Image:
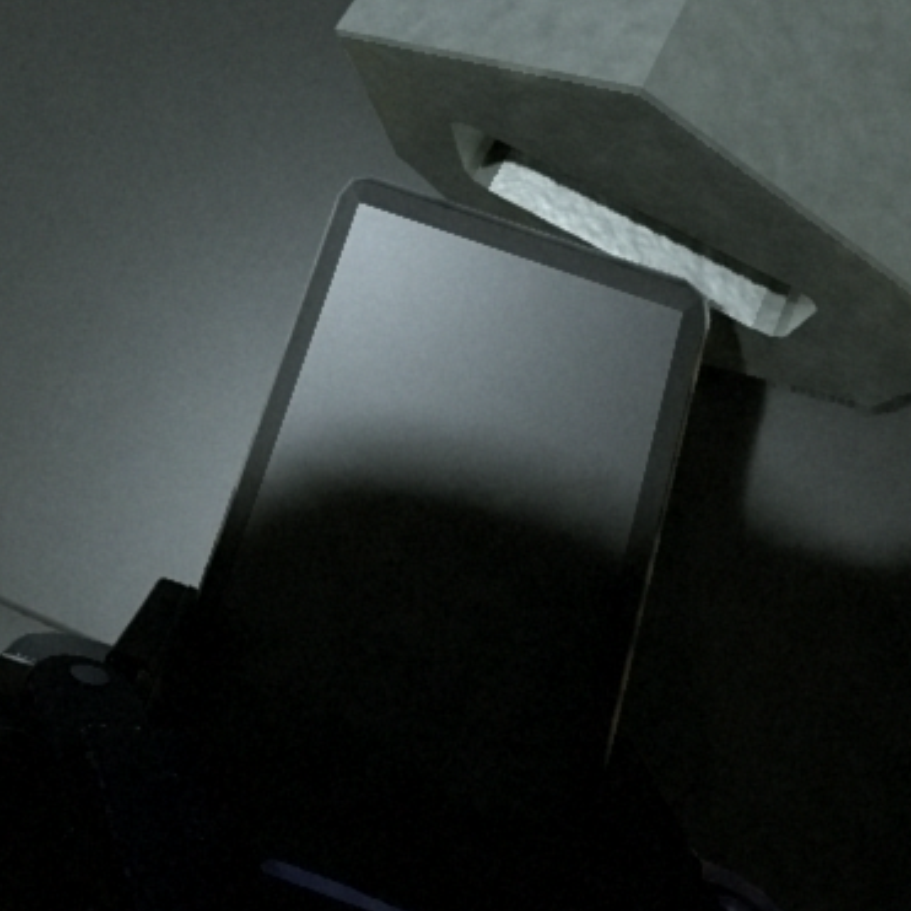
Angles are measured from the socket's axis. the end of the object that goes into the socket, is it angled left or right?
left

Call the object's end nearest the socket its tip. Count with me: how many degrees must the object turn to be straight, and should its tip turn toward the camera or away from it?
10 degrees, away from the camera.

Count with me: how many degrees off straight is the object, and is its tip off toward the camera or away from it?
10 degrees, toward the camera.

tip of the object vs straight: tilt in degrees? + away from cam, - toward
-10°

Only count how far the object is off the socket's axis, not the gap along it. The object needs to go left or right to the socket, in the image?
Right
